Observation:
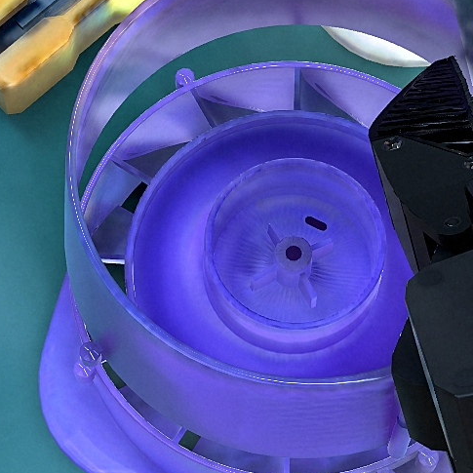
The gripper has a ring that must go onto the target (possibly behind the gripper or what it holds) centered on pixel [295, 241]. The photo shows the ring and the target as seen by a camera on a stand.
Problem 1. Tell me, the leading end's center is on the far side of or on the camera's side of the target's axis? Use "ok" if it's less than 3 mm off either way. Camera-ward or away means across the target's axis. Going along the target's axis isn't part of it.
ok

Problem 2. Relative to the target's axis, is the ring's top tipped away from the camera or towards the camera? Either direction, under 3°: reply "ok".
ok

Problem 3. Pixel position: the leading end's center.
(300, 228)

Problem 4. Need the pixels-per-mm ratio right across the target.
3.7

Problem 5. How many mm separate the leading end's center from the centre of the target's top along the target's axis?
10.2 mm

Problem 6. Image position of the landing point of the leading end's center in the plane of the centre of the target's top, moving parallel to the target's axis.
(298, 241)

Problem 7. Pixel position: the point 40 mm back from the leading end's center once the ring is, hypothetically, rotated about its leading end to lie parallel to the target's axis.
(308, 172)

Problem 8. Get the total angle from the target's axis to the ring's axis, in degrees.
2°
